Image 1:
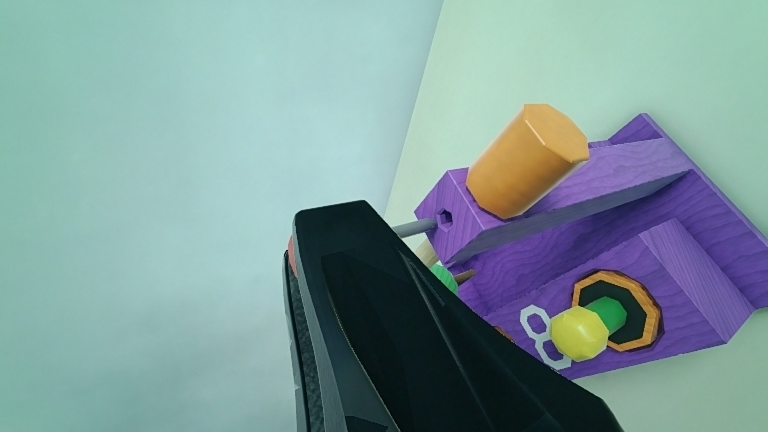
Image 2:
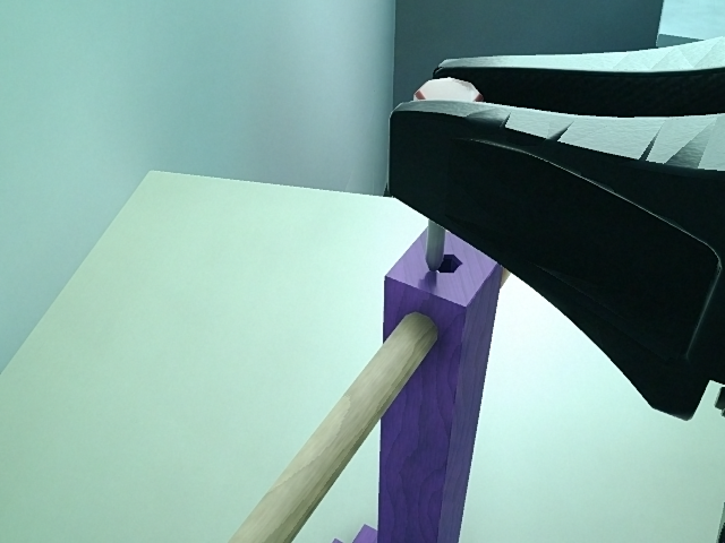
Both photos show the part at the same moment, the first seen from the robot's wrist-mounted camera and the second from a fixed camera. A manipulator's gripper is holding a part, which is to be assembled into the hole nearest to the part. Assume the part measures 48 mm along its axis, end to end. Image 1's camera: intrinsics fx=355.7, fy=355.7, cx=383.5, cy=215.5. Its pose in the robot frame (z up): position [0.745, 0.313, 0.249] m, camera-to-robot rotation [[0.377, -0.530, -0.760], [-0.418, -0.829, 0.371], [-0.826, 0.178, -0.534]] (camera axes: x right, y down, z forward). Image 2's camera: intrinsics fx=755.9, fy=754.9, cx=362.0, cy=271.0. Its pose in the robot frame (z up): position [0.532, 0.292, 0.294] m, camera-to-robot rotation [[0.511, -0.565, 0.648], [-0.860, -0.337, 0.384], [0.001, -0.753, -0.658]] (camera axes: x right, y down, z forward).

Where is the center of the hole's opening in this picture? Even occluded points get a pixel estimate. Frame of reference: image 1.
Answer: (444, 220)
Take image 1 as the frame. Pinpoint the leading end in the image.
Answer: (434, 222)
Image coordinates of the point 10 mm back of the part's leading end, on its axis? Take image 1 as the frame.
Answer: (411, 229)
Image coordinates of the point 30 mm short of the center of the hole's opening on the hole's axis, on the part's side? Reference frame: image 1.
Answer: (364, 239)
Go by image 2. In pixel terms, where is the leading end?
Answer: (433, 269)
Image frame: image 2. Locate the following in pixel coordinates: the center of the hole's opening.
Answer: (446, 263)
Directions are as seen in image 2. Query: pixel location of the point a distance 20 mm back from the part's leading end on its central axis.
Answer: (439, 203)
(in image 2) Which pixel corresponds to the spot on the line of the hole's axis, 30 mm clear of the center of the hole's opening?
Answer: (456, 160)
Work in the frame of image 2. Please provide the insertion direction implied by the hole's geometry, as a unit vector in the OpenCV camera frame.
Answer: [0.00, 0.75, 0.66]
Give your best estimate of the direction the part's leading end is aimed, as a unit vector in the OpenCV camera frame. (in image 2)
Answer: [-0.01, 0.75, 0.66]
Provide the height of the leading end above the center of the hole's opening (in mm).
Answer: 0
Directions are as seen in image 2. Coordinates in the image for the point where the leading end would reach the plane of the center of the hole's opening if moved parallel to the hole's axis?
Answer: (433, 270)
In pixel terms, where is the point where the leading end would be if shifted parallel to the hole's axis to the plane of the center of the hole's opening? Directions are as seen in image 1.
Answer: (435, 222)
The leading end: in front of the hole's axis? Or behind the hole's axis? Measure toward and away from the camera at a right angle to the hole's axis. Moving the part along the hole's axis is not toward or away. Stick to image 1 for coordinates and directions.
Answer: Behind
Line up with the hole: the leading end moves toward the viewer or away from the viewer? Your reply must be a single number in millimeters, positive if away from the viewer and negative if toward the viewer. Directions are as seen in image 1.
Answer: -4
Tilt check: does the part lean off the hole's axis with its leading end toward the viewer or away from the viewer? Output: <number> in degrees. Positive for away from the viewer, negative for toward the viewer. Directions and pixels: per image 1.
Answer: 0
